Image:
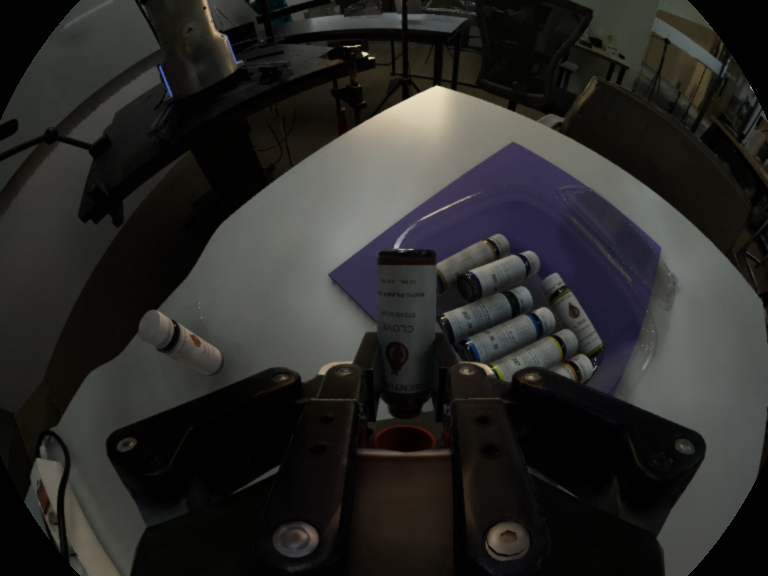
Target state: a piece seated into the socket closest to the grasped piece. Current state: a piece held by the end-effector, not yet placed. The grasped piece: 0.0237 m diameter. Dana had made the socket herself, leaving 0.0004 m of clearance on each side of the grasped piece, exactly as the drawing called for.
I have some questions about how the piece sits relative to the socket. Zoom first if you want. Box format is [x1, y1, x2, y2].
[230, 190, 540, 500]
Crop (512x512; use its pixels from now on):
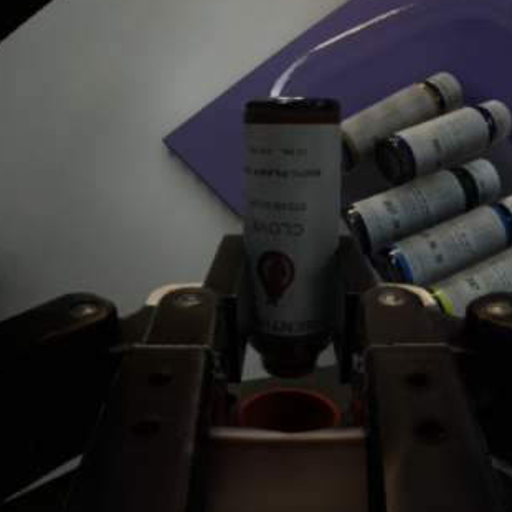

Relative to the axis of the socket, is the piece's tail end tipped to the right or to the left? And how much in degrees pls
Left, 1.2°

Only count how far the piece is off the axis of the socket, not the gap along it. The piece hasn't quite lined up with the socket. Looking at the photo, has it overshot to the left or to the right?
It has overshot to the left.

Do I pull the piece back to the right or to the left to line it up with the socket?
right

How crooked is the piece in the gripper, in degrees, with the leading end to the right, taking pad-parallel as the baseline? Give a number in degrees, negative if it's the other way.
-0.9

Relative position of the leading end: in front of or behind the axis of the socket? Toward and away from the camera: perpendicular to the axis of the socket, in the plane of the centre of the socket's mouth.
Behind
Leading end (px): (288, 363)
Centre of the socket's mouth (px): (288, 414)
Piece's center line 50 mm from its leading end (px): (291, 180)
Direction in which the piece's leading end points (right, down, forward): [0.00, 0.99, 0.10]
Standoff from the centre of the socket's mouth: 12.3 mm
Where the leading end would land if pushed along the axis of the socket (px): (286, 399)
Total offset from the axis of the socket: 7.5 mm
